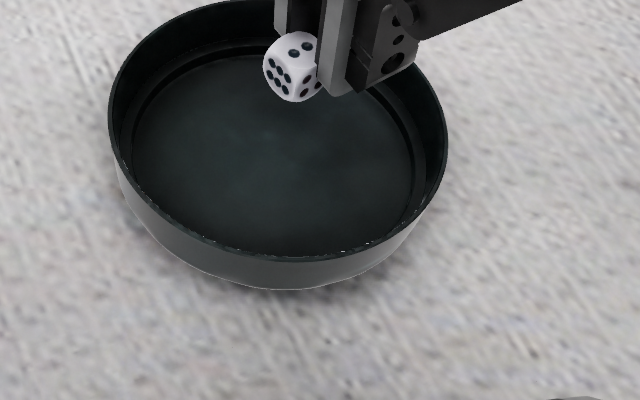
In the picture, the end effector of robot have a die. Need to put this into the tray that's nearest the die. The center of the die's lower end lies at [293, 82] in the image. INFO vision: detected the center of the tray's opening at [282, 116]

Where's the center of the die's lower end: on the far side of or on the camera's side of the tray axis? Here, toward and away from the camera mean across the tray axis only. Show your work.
Lower end at [293, 82], tray at [282, 116]
Gap along the axis ≈ 3.6 mm
Pushed straight in, it lands at [291, 93]
Its miss has a component of 24.5 px away from the camera
Scale that way ≈ 3.12 px/mm
Offset = 24.5 / 3.12 = 7.9 mm
Answer: Far side
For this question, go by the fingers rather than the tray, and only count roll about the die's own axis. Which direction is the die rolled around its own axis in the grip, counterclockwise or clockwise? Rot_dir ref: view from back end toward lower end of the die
Counterclockwise
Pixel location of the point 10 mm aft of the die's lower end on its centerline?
[299, 54]
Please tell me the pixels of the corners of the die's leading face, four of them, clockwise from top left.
[260, 77], [296, 58], [327, 88], [291, 108]
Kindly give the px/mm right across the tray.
4.2
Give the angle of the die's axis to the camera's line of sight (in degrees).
43 degrees
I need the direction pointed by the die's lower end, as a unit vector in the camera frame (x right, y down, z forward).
[-0.16, 0.57, 0.81]
